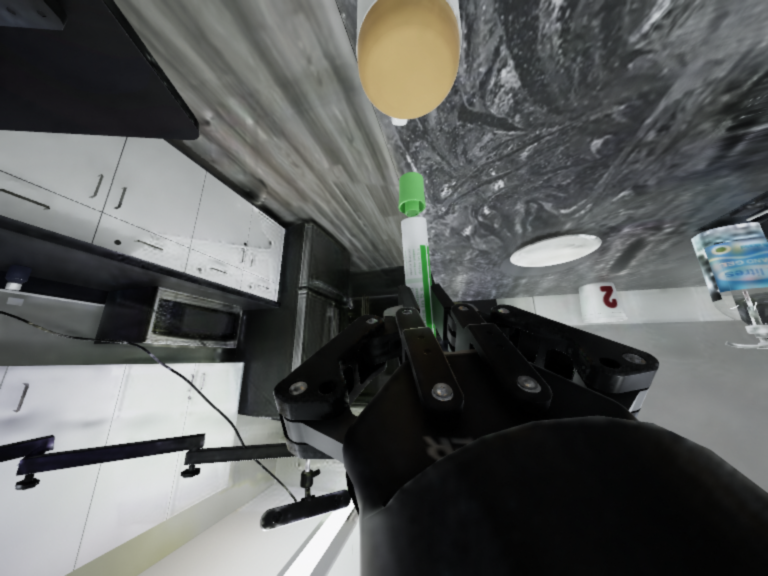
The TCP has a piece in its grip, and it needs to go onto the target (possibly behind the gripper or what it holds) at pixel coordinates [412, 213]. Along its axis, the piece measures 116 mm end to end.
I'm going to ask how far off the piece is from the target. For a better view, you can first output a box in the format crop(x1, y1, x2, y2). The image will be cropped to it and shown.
crop(360, 180, 460, 280)
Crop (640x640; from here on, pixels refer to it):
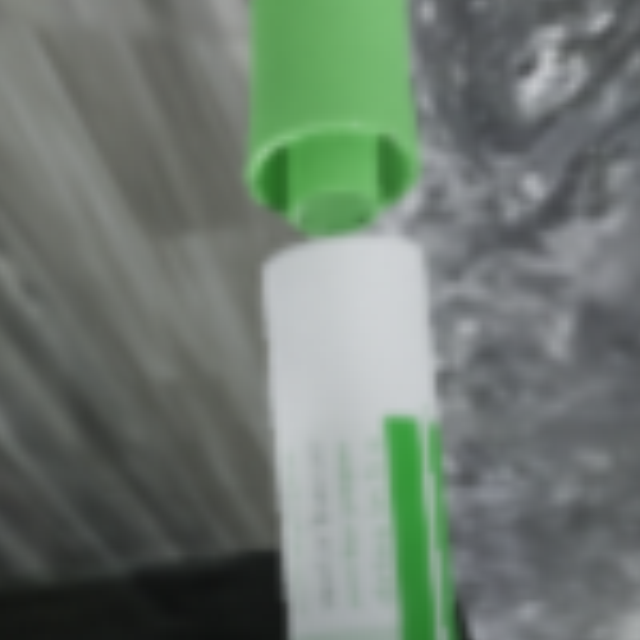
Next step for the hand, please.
Tilt the piece's back end 2° to the left and 13° nearer to the camera, pivoting on its leading end. Then guide it straight on.
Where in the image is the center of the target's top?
[334, 215]
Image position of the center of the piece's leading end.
[342, 258]
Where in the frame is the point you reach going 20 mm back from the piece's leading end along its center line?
[357, 444]
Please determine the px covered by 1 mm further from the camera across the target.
5.1
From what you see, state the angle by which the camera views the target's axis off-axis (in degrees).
58
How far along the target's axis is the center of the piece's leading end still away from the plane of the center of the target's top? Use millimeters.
5.0 mm
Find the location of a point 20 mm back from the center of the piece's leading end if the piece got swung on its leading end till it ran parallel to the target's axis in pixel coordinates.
[348, 432]
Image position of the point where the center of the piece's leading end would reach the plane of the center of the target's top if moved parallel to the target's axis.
[340, 216]
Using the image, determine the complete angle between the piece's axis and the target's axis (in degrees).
13
